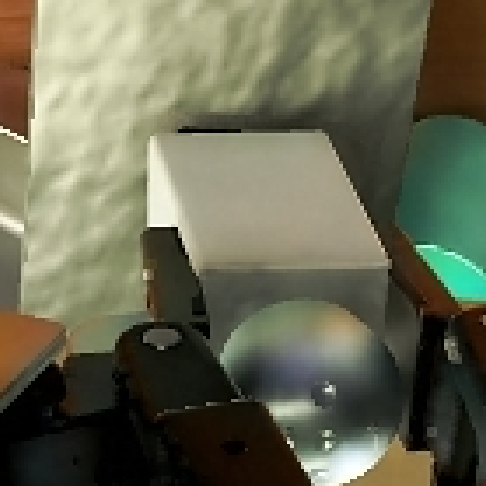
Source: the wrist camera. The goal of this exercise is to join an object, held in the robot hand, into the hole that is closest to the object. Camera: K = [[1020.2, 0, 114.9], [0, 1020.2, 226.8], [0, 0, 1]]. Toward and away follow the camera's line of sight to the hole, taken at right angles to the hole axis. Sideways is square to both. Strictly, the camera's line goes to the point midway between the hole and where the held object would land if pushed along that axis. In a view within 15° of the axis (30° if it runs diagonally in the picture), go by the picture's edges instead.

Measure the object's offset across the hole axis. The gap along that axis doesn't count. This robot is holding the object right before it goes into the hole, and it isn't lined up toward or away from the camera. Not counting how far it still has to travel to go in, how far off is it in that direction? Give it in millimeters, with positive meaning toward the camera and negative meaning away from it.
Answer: +6 mm
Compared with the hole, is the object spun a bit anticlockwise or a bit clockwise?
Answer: anticlockwise
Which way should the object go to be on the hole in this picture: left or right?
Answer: right
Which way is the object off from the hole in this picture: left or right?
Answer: left
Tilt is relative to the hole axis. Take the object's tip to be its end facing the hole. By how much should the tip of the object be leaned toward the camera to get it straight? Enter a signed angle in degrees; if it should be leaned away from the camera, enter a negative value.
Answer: -4.5°
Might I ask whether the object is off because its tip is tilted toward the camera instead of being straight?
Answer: Yes
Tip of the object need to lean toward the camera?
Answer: No
